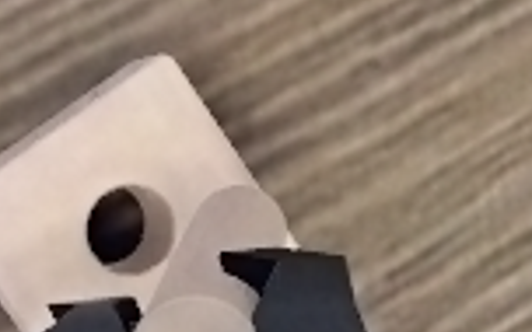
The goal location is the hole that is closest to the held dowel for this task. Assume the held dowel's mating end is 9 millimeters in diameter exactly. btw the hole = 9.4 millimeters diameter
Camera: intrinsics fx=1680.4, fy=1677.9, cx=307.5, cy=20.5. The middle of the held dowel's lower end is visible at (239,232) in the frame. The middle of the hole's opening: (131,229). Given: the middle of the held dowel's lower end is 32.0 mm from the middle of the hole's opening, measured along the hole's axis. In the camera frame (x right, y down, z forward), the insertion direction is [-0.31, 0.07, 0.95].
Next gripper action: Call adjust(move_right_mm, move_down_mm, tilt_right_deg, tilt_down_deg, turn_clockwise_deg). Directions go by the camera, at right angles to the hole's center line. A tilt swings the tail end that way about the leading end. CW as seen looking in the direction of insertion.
adjust(-3.5, 1.2, 19, -6, 0)
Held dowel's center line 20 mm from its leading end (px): (223,271)
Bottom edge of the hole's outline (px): (130,275)
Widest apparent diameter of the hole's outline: 91 px
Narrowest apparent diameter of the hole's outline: 87 px
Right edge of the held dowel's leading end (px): (287,234)
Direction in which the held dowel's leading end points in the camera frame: [0.02, -0.03, 1.00]
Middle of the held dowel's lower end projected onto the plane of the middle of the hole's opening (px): (162,218)
